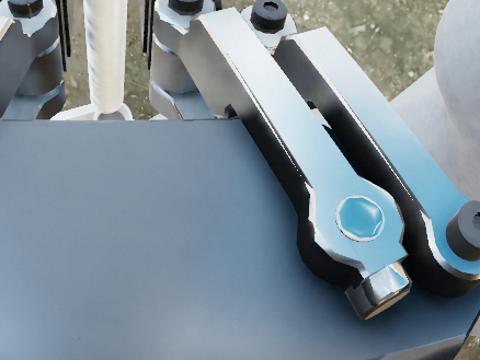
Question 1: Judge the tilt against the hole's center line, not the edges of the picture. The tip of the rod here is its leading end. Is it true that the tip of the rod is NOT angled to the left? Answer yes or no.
yes
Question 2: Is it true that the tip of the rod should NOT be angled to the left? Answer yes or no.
no
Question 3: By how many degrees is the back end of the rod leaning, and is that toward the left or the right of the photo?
3°, toward the left.
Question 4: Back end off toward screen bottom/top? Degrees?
Toward screen top, 13°
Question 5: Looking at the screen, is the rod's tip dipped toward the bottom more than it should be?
Yes
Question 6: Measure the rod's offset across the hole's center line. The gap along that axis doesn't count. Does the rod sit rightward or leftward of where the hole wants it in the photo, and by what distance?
Leftward, 4.0 mm
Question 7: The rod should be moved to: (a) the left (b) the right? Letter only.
b
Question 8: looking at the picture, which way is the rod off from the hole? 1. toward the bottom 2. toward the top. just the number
2
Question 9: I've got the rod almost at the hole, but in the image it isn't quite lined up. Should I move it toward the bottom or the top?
bottom
